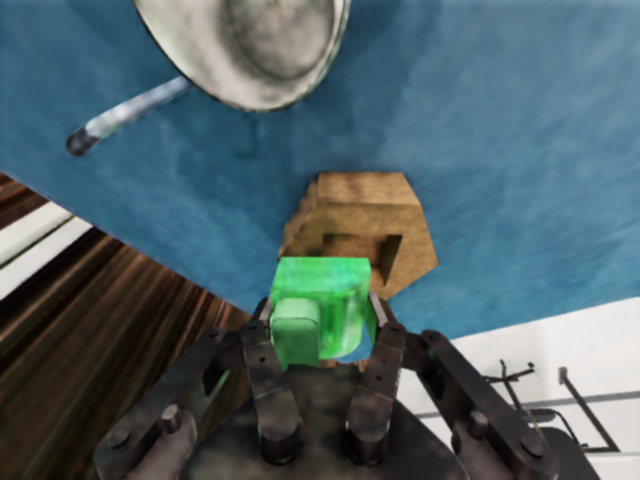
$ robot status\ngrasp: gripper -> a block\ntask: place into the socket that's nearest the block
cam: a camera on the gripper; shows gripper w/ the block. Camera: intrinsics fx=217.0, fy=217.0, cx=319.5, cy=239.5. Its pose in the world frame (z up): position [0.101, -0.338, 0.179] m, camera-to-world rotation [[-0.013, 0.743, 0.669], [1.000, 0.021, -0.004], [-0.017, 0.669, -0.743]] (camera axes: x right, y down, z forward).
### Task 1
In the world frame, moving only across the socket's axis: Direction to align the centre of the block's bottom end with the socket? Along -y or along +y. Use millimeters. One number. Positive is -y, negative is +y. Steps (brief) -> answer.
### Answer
Move right ≈ 29.7 mm, along [-0.12, 0.99, 0.00]
Move to the far side ≈ 3.4 mm, along [0.99, 0.12, 0.00]
y: 29.7 × 0.99 + 3.4 × 0.12 = 29.8 mm
=> -29.8

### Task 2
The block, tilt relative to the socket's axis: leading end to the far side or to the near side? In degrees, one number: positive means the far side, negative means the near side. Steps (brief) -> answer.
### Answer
Leading end at (323, 292)
30 mm back along its center line: (323, 324)
If it were straight, that would be at (323, 329)
The difference has a component of 4.6 px to the near side
At about 0.73 px/mm, that's 4.6 / 0.73 = 6.3 mm
Its back end leans asin(6.3 / 30) = 12° that way, so its leading end points to the far side
=> 12

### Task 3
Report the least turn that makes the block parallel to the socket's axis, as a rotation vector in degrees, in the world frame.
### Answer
[0, 12, 0]

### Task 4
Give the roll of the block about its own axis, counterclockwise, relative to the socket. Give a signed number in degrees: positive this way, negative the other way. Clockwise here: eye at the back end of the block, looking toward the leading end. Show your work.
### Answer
Across its leading end, its midline runs from (283, 291) to (363, 293)
Matched to the socket, that would run from (283, 291) to (363, 293)
So it's rolled about 0°
=> 0

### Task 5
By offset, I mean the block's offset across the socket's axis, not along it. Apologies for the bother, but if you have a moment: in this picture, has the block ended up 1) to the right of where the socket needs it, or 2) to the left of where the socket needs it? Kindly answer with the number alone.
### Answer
2

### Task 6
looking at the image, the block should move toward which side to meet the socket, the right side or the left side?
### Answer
the right side

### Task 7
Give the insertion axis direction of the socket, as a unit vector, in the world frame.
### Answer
[0.00, 0.00, -1.00]

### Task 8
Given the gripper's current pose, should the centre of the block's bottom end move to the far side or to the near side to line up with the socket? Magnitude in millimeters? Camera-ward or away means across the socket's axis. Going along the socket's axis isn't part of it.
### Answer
3.4 mm to the far side

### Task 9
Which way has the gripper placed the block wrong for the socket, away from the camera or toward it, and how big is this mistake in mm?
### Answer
Toward the camera, 3.4 mm.

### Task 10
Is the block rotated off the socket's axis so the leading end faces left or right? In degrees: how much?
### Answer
1° left

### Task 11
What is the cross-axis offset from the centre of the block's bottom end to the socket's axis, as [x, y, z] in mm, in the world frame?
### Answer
[-0.3, 29.9, 0.0]
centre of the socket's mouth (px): (357, 263)
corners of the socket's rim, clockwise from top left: (322, 232), (403, 234), (384, 287), (321, 286)
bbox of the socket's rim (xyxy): [321, 232, 403, 287]
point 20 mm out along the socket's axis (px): (360, 282)
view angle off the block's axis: 43°
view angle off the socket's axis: 49°
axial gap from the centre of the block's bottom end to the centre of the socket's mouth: 30.4 mm
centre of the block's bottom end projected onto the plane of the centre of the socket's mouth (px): (323, 263)
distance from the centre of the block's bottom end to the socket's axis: 29.9 mm
